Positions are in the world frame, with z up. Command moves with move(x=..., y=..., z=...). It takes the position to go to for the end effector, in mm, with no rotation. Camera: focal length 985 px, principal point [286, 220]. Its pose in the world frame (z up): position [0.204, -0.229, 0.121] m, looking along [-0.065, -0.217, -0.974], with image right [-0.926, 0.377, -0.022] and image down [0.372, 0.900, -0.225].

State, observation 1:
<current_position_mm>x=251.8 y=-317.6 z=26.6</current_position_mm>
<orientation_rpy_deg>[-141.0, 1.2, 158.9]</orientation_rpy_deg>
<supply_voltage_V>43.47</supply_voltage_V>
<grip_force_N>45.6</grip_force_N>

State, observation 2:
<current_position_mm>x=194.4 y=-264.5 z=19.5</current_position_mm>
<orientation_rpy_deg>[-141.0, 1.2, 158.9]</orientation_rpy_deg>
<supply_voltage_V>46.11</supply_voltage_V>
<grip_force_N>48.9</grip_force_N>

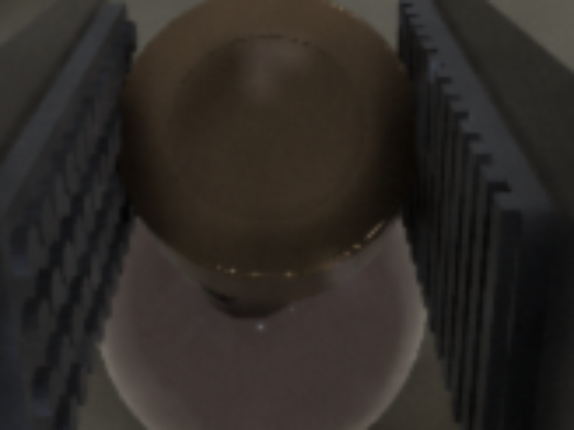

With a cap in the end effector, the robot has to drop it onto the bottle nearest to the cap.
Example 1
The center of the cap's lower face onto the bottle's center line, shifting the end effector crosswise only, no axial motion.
move(x=198.9, y=-272.6, z=19.5)
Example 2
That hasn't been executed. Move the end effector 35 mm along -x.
move(x=159.4, y=-264.5, z=19.5)
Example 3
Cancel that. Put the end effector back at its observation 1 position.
move(x=251.8, y=-317.6, z=26.6)
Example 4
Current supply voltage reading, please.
46.11 V
